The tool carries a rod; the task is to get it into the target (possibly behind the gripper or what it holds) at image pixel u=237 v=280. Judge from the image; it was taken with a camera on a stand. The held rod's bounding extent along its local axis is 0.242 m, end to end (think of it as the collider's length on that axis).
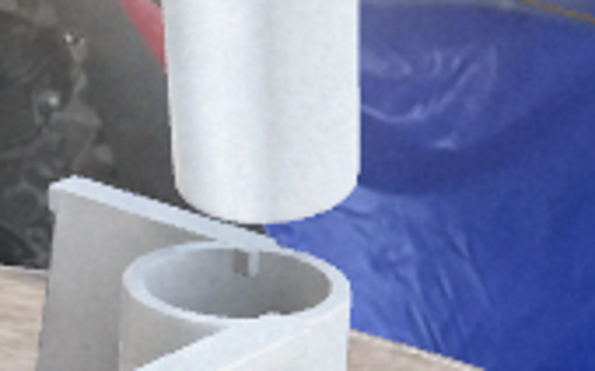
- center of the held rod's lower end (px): [266, 177]
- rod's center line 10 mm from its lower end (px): [262, 57]
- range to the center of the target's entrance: 16.9 cm
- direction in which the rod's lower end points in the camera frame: [0.03, 0.74, 0.67]
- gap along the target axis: 8.6 mm
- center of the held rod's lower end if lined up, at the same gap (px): [242, 176]
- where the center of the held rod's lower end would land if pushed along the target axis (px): [260, 282]
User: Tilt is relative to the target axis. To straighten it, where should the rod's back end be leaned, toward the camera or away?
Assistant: It should be leaned away from the camera.
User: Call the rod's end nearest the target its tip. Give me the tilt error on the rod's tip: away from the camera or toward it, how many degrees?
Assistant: Away from the camera, 11°
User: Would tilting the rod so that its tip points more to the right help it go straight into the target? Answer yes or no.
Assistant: no
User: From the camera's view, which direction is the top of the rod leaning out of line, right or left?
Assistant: Left
